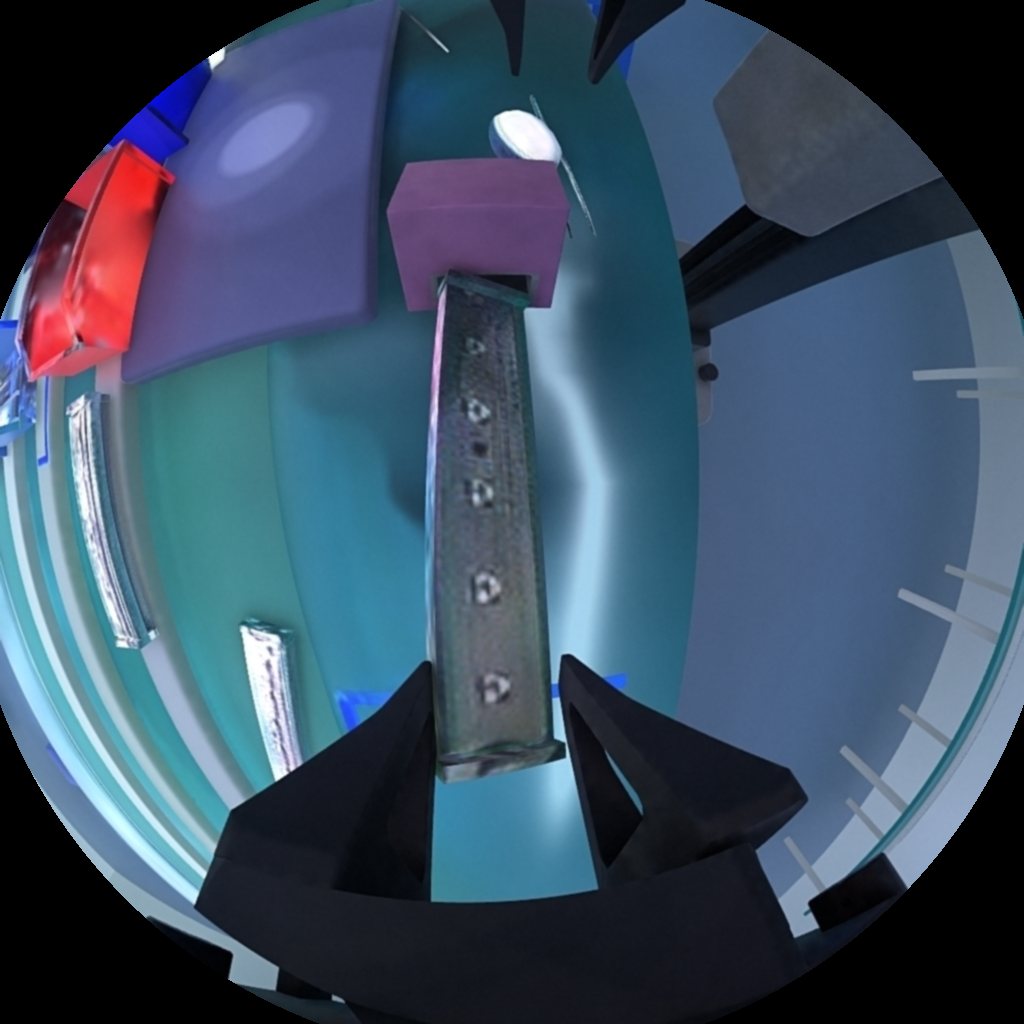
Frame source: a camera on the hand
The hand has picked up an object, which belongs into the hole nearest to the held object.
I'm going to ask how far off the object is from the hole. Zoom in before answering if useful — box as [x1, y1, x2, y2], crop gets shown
[290, 200, 660, 570]
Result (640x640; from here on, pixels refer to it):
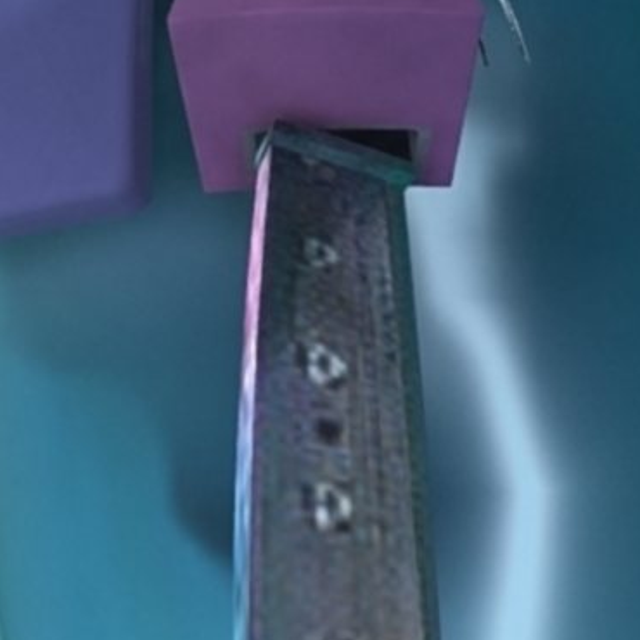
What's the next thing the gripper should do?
Turn the object 24 degrees counterclockwise, as seen from its tail end. Then slide it straight in.
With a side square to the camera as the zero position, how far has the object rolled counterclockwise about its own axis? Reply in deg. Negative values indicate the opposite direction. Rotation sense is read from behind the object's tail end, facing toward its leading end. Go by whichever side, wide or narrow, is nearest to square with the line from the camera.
-24
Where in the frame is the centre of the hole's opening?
x=336, y=152
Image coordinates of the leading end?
x=336, y=156
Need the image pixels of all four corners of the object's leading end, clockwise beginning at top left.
x=275, y=115, x=415, y=161, x=390, y=195, x=256, y=155
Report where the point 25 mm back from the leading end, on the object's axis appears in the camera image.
x=337, y=220
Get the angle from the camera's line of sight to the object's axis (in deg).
39
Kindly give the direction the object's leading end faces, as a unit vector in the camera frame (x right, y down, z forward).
[-0.05, -0.95, 0.29]
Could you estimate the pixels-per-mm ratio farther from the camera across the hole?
2.7
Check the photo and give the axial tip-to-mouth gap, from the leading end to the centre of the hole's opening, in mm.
2.1
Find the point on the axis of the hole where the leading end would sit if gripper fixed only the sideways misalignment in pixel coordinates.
x=336, y=157
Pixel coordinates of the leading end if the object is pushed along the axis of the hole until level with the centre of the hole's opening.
x=336, y=152
